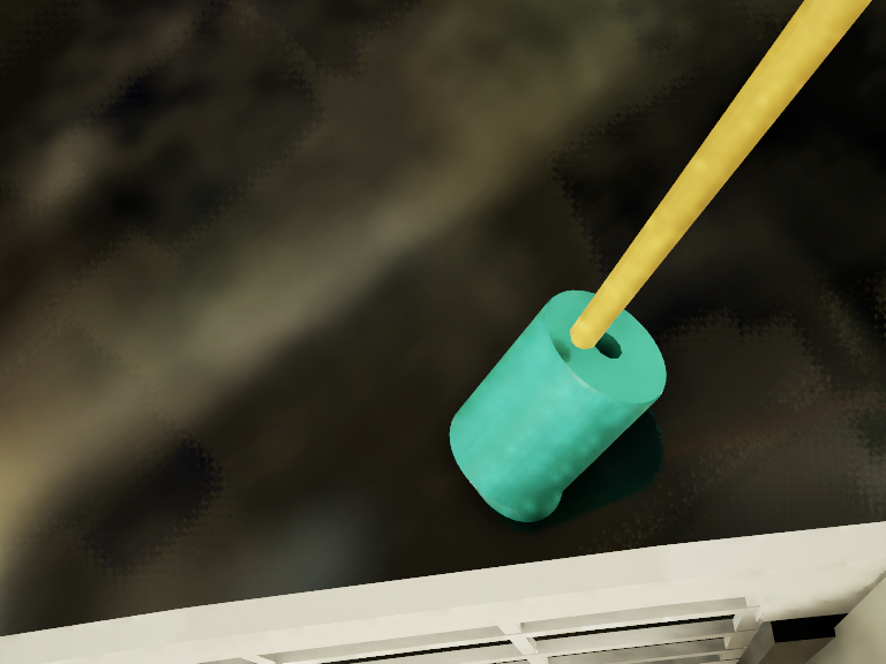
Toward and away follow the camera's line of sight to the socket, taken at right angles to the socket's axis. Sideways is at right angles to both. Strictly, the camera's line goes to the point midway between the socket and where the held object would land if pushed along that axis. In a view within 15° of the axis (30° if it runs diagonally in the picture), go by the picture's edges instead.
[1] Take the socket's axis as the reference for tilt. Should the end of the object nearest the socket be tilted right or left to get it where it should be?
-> left
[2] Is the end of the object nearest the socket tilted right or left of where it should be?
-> right
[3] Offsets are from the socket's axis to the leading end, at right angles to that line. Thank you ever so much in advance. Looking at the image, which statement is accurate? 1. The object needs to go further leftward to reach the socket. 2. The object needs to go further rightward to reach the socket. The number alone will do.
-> 2
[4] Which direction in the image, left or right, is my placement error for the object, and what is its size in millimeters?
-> Left, 3.7 mm
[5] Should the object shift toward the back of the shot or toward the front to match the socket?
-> Toward the back
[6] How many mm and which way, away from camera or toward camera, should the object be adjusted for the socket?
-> 9.4 mm away from the camera.
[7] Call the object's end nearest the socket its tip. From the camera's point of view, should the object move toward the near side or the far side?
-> Toward the far side.
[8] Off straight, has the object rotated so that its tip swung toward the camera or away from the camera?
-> Away from the camera
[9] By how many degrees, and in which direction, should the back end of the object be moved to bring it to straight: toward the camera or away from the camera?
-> 9°, away from the camera
